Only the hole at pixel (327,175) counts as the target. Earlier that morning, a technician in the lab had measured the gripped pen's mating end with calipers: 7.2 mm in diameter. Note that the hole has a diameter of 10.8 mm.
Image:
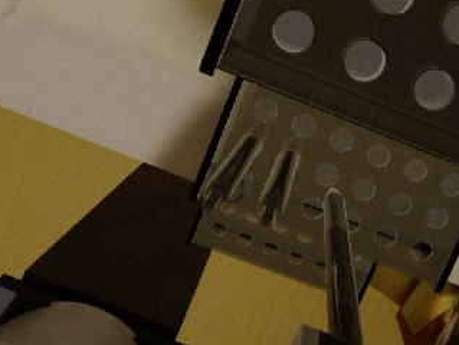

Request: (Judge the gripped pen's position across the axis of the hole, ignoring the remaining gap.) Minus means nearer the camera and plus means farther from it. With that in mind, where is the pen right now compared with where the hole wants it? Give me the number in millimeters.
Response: +8.0 mm
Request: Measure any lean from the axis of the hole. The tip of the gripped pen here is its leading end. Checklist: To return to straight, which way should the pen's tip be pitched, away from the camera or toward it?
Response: The tip should be pitched 4° away from the camera.
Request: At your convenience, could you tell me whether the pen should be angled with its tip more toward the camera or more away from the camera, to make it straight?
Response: Away
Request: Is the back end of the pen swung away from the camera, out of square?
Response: Yes
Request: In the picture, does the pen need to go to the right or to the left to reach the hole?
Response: It needs to go to the left.
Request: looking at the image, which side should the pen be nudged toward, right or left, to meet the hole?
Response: left
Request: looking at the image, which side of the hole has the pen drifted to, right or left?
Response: right
